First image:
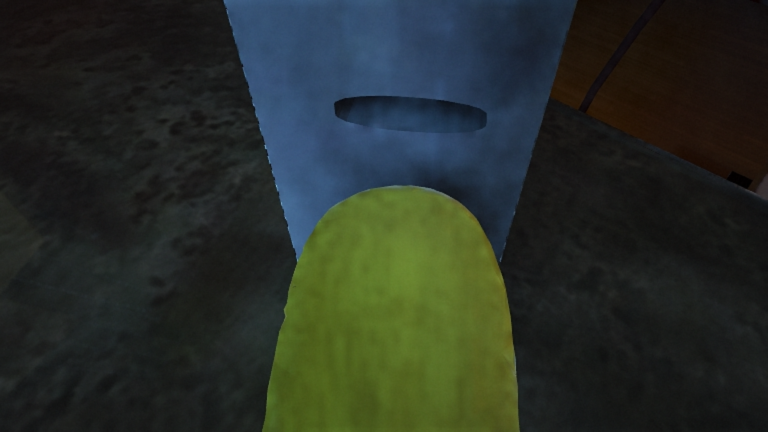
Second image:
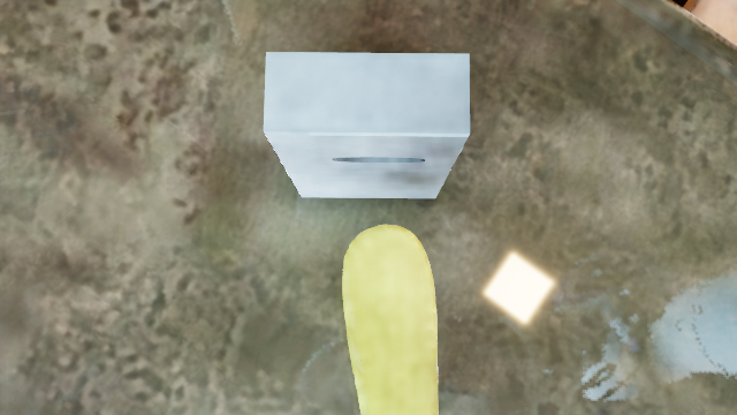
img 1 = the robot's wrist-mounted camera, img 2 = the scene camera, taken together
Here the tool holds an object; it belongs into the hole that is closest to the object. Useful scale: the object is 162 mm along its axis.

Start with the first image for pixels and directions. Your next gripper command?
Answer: Tilt the object's back end 7.8° to the left, pivoting on its leading end. Move the object 0.7 mm to the left. Then slide it straight in.
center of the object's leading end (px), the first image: (398, 189)
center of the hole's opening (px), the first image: (409, 114)
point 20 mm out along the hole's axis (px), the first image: (388, 211)
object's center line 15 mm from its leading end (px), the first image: (398, 293)
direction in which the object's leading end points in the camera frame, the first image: [0.03, -0.76, 0.65]
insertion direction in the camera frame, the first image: [0.16, -0.73, 0.66]
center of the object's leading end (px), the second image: (381, 224)
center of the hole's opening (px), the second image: (378, 160)
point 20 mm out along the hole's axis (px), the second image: (378, 240)
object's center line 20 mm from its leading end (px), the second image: (391, 306)
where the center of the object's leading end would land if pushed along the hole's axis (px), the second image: (381, 159)
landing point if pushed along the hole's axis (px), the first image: (413, 114)

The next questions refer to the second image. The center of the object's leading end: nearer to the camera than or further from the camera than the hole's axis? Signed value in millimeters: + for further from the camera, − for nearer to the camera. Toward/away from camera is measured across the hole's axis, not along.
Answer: -0.1
